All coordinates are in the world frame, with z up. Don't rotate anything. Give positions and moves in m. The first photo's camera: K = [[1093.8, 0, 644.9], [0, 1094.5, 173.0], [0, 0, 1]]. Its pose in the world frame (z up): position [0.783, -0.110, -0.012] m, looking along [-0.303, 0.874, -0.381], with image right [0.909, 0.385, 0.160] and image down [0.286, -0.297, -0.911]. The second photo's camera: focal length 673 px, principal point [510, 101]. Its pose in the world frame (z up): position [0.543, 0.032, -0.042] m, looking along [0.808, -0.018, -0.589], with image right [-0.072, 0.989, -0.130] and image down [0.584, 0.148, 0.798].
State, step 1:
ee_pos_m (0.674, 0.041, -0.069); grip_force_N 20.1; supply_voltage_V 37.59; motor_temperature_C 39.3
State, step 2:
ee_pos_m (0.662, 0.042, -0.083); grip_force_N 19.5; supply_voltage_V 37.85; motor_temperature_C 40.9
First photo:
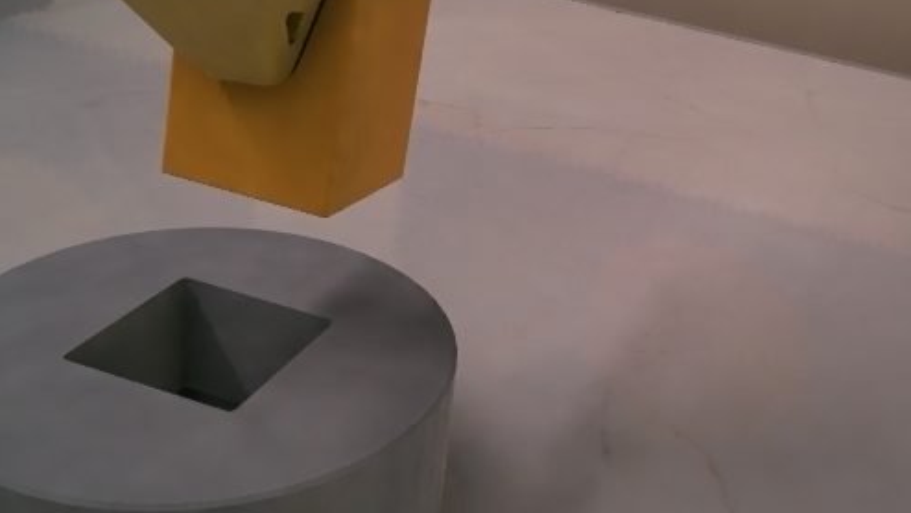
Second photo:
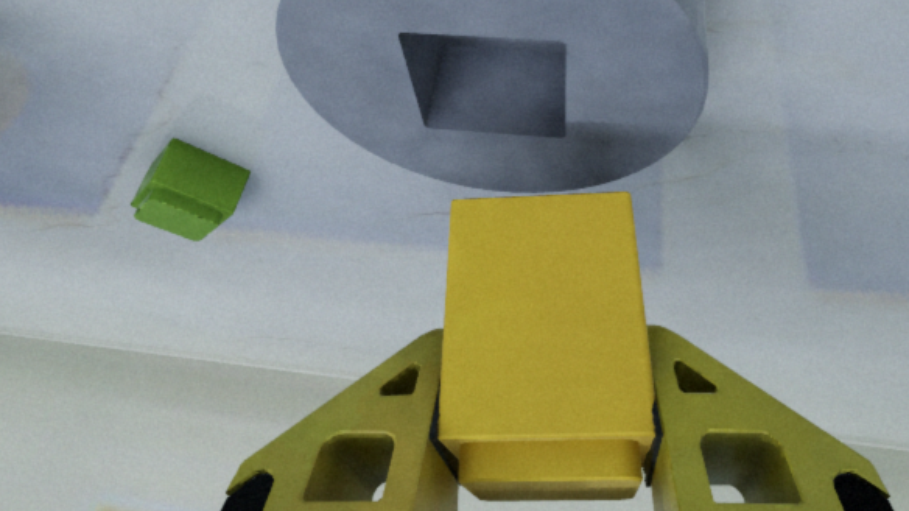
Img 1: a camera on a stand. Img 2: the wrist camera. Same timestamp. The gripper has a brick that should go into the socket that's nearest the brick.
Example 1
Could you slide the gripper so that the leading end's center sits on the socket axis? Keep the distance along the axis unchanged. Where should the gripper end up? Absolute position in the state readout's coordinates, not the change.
(0.658, 0.026, -0.083)

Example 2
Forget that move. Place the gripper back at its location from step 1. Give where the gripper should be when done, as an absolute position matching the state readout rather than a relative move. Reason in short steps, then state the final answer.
Now at (0.662, 0.042, -0.083)
Move by (0.012, -0.001, 0.014)
x: 0.662 + 0.012 = 0.674
y: 0.042 - 0.001 = 0.041
z: -0.083 + 0.014 = -0.069
Answer: (0.674, 0.041, -0.069)
